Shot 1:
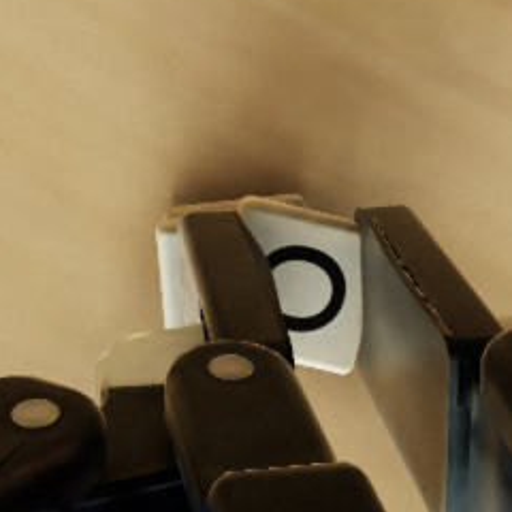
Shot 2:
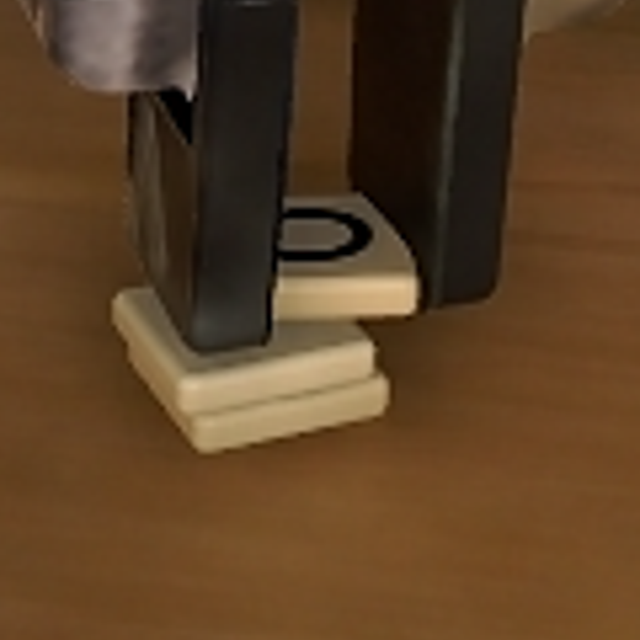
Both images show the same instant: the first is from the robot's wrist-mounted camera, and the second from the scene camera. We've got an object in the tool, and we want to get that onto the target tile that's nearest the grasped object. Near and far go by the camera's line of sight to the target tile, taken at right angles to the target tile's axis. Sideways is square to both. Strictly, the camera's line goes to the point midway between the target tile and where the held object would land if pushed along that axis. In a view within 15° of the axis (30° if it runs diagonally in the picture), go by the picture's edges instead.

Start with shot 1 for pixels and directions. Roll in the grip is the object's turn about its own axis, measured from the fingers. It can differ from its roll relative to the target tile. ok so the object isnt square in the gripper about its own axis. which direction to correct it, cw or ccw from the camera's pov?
ccw
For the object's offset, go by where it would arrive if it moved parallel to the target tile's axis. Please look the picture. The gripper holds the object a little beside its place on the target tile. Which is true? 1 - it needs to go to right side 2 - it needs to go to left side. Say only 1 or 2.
2
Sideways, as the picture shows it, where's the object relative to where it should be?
Too far right
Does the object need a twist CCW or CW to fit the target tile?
It needs a 20° twist CCW.
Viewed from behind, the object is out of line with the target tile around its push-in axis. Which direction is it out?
Clockwise
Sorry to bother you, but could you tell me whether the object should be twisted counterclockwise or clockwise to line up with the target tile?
Counterclockwise
